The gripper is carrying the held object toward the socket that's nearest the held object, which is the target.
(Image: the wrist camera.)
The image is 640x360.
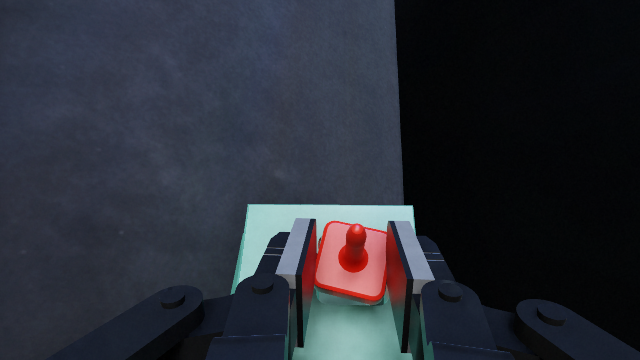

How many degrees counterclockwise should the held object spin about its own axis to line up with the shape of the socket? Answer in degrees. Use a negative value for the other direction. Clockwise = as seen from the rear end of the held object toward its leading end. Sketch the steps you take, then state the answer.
Across its leading end, its midline runs from (318, 256) to (387, 272)
Matched to the socket, that would run from (317, 263) to (387, 264)
So it's rolled about 12° clockwise
Answer: 12
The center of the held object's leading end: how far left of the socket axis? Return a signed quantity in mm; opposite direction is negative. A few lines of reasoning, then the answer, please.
Leading end at (352, 263), socket at (352, 267)
Gap along the axis ≈ 18.5 mm
Pushed straight in, it lands at (351, 275)
Its miss has a component of 1.4 px left
Scale that way ≈ 2.41 px/mm
Offset = 1.4 / 2.41 = 0.6 mm
Answer: 0.6
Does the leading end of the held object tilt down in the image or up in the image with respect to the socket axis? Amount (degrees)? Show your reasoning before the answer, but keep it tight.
Leading end at (352, 263)
30 mm back along its center line: (356, 236)
If it were straight, that would be at (355, 238)
The difference has a component of 2.0 px up in the image
At about 3.28 px/mm, that's 2.0 / 3.28 = 0.6 mm
Its rear end leans asin(0.6 / 30) = 1° that way, so its leading end points down in the image
Answer: 1° down
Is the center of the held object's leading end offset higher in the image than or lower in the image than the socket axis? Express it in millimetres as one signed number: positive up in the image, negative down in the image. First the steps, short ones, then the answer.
Leading end at (352, 263), socket at (352, 267)
Gap along the axis ≈ 18.5 mm
Pushed straight in, it lands at (351, 275)
Its miss has a component of 7.4 px down in the image
Scale that way ≈ 2.42 px/mm
Offset = 7.4 / 2.42 = 3.1 mm
Answer: -3.1
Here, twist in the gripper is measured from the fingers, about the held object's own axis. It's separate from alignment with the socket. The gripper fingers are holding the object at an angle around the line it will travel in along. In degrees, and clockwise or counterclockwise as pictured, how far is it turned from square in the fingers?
11 degrees, clockwise
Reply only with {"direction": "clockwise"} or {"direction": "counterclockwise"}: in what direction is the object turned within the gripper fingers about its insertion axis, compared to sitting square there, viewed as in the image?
{"direction": "clockwise"}
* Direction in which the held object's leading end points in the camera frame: [0.04, 0.48, 0.88]
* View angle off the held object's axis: 16°
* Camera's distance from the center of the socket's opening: 15.4 cm
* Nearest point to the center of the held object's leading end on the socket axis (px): (353, 255)
